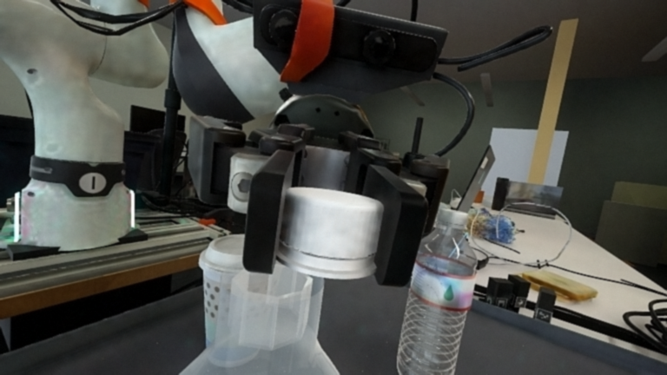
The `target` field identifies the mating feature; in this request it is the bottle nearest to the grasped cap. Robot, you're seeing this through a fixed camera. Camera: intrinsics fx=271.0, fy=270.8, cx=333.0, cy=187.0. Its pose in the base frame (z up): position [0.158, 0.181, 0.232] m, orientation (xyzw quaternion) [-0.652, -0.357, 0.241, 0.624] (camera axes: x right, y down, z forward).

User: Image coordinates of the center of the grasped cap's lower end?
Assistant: (325, 257)
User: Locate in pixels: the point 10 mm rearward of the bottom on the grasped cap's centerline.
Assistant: (331, 219)
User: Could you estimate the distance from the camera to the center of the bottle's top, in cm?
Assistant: 8.0 cm
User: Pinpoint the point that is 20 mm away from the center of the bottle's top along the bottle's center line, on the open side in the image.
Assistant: (282, 207)
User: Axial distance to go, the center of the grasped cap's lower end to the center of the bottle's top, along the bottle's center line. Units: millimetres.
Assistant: 9 mm
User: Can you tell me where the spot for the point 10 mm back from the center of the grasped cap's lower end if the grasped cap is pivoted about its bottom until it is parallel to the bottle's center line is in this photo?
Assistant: (330, 219)
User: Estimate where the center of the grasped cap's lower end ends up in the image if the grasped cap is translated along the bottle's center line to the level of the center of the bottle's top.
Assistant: (321, 289)
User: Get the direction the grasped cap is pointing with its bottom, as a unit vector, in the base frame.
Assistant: [0.00, -0.02, -1.00]
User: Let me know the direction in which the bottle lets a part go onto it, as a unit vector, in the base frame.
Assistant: [0.00, 0.00, -1.00]
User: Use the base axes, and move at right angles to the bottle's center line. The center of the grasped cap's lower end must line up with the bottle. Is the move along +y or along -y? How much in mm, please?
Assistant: 8 mm -y
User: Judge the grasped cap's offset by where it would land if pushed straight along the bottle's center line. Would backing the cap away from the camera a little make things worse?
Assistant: No
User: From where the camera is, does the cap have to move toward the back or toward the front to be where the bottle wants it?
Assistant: back
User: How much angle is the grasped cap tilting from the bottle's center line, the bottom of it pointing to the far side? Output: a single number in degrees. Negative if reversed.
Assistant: -1
